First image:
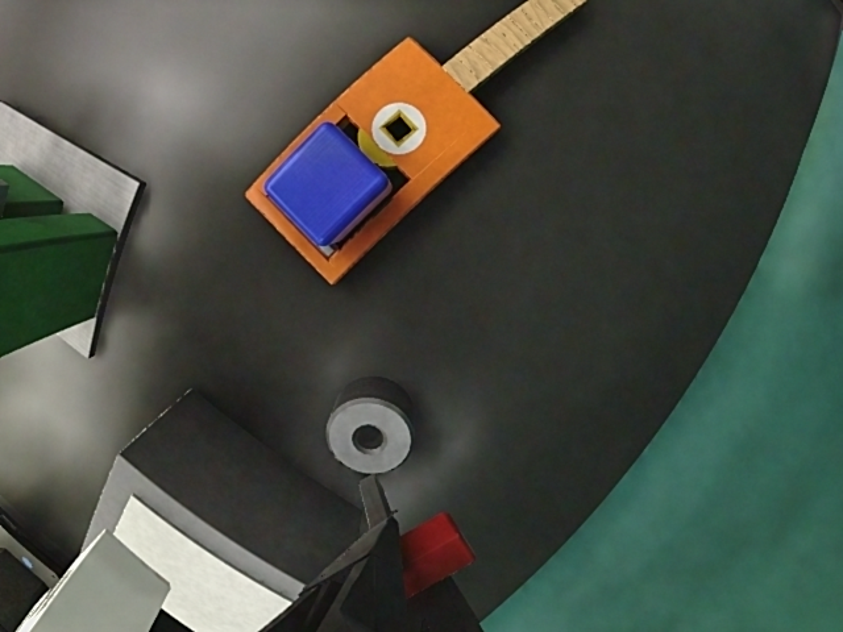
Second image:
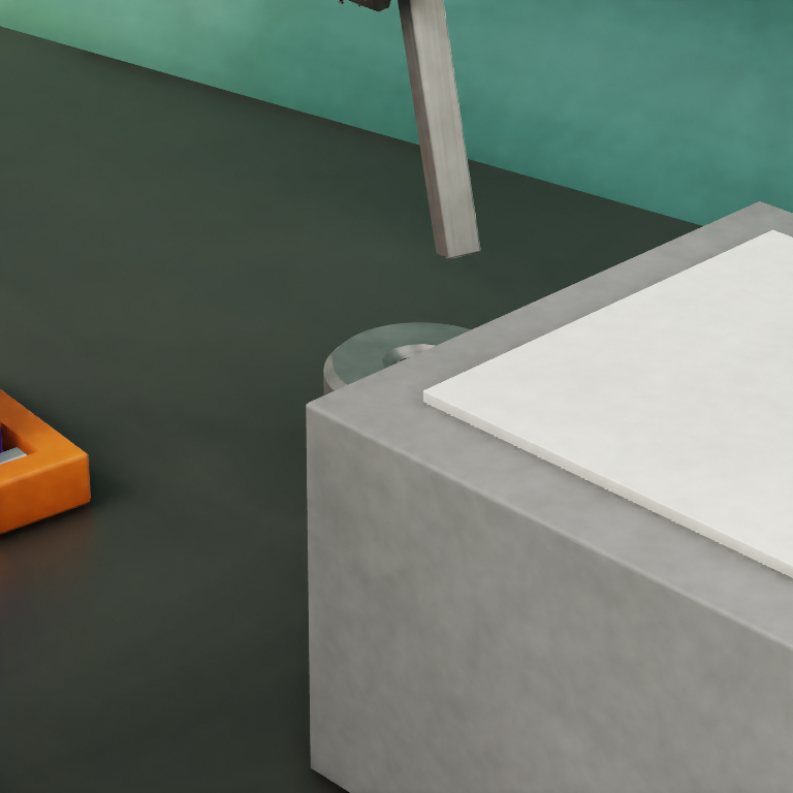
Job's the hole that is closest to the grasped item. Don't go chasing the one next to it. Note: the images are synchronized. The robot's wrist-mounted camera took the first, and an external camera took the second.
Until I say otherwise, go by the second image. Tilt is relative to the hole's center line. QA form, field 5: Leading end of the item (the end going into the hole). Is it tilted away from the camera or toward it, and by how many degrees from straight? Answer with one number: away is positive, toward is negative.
-13°

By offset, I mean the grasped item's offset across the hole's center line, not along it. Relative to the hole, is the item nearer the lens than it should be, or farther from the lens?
Farther

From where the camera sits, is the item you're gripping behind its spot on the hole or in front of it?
Behind

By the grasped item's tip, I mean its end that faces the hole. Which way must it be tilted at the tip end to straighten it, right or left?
left

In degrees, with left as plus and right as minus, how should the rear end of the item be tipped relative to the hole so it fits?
-9°

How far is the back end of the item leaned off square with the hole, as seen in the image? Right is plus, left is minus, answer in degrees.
-9°

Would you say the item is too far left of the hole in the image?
No
